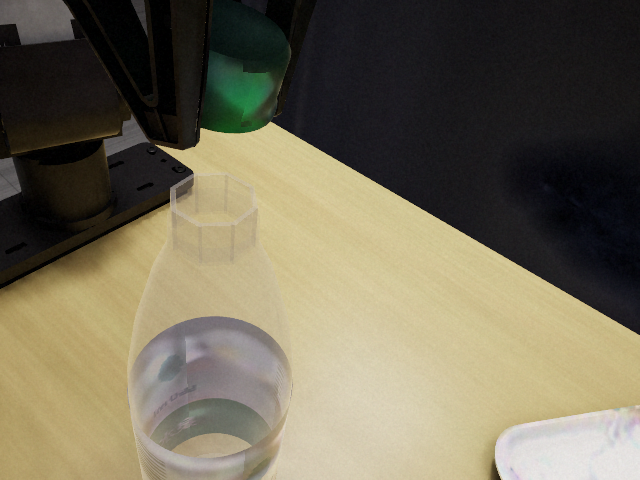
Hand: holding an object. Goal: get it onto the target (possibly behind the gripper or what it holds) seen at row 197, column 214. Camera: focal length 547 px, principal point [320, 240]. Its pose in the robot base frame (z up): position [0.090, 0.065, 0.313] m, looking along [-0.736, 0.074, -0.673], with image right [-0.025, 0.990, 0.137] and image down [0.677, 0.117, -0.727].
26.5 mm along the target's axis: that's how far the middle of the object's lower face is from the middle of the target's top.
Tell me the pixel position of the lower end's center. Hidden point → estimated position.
[215, 92]
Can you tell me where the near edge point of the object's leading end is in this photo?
[214, 131]
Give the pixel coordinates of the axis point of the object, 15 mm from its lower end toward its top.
[228, 40]
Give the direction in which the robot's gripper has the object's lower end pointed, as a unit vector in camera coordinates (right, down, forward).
[-0.33, 0.64, 0.69]
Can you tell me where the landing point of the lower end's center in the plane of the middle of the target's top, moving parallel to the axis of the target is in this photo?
[214, 175]
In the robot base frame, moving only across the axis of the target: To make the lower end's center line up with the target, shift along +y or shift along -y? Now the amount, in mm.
+y, 1.5 mm
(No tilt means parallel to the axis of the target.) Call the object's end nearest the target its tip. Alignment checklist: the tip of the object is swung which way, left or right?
left
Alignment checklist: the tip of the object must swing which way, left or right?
right
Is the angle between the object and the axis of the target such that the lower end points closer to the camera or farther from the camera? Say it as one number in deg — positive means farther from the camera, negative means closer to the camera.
5.5
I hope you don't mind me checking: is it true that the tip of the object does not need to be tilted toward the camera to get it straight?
No
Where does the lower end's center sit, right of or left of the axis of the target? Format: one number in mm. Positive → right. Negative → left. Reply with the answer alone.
0.1
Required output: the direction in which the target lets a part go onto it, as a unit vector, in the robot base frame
[0.00, 0.00, -1.00]
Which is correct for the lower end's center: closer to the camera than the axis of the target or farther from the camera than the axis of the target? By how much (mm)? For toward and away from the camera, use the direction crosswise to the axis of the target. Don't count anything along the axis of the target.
Farther, 10.1 mm
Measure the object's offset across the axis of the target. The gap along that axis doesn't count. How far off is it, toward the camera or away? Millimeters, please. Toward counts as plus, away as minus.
-10.1 mm
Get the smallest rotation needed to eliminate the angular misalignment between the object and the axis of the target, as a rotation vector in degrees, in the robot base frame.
[12, -4, 0]
